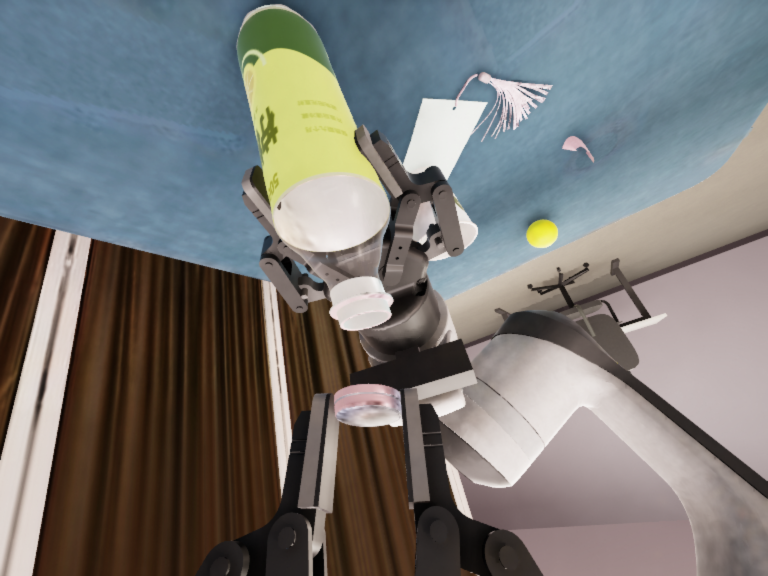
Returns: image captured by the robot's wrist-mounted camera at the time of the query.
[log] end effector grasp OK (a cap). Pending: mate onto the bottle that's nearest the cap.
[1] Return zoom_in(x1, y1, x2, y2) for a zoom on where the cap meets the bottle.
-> zoom_in(240, 270, 400, 430)
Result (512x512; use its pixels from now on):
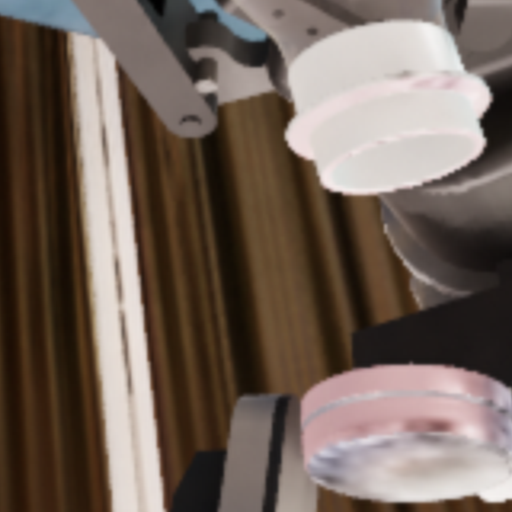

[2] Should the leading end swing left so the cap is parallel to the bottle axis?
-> Yes

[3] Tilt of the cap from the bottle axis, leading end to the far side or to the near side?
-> Far side
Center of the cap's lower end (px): x=409, y=406
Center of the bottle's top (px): x=404, y=164
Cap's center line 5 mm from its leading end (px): x=408, y=445
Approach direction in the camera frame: [-0.25, -0.88, 0.40]
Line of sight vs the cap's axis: 70°
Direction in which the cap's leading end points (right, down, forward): [-0.03, -0.76, 0.65]
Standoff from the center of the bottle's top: 33.1 mm
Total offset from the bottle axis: 7.0 mm
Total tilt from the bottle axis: 20°
